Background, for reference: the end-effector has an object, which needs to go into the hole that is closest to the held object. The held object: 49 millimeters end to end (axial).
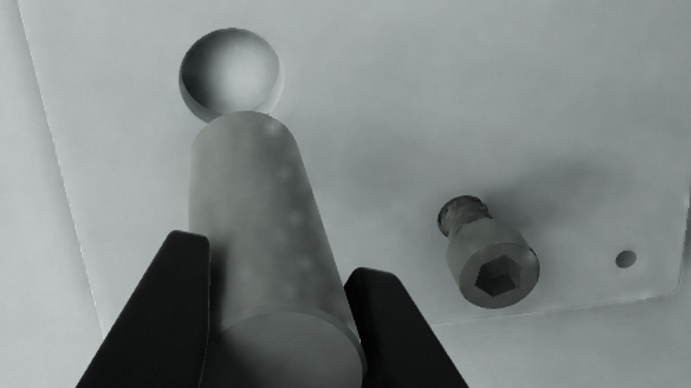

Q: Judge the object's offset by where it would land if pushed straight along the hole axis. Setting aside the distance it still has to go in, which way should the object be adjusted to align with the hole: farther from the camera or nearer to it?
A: Nearer
